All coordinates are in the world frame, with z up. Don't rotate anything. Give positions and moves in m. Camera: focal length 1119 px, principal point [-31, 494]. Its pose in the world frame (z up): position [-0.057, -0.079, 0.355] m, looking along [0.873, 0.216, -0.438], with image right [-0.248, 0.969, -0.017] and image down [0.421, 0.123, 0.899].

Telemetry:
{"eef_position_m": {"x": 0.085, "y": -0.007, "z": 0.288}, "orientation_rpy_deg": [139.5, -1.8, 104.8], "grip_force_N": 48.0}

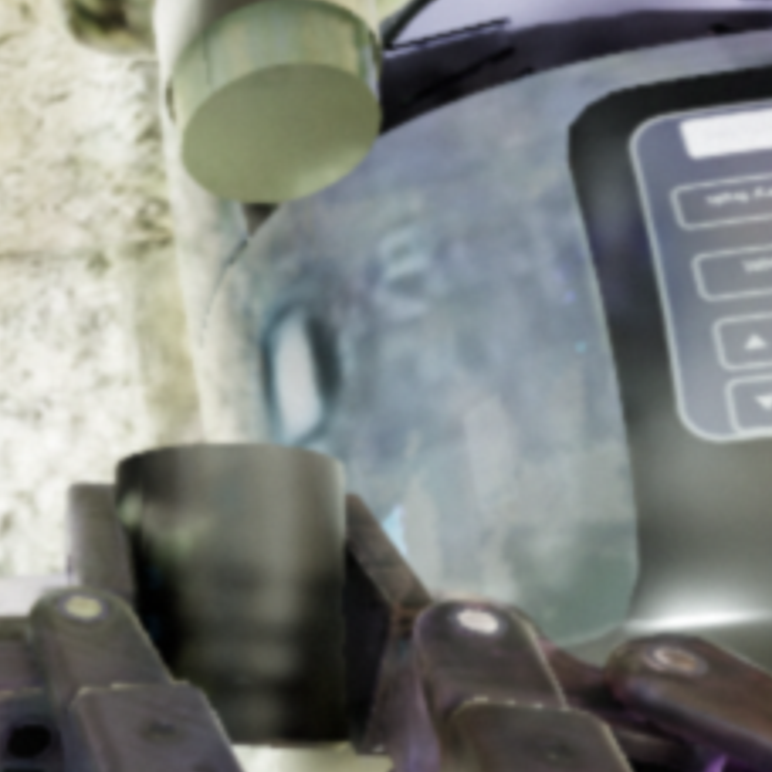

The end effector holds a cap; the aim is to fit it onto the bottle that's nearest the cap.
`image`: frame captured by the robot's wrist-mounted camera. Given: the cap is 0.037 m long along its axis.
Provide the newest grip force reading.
48.0 N

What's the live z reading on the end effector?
0.288 m

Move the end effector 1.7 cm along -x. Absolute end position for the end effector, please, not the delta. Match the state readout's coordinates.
{"x": 0.068, "y": -0.007, "z": 0.288}
